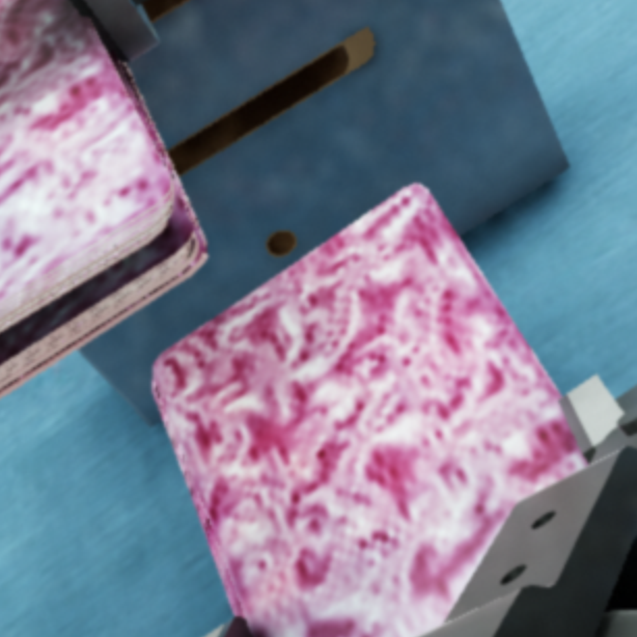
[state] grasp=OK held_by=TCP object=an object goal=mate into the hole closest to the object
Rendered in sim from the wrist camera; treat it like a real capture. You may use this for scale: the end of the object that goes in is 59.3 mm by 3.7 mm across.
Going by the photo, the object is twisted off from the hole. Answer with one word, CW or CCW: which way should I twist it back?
CW
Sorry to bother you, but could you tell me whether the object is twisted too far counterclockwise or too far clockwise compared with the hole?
Counterclockwise
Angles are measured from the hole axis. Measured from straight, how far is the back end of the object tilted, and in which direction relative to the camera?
9.8°, away from the camera
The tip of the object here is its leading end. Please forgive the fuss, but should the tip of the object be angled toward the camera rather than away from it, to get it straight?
No
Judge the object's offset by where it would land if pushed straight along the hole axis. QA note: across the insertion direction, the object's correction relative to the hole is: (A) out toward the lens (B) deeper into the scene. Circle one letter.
A
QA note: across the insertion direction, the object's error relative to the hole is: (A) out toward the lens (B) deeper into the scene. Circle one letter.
B
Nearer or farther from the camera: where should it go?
nearer
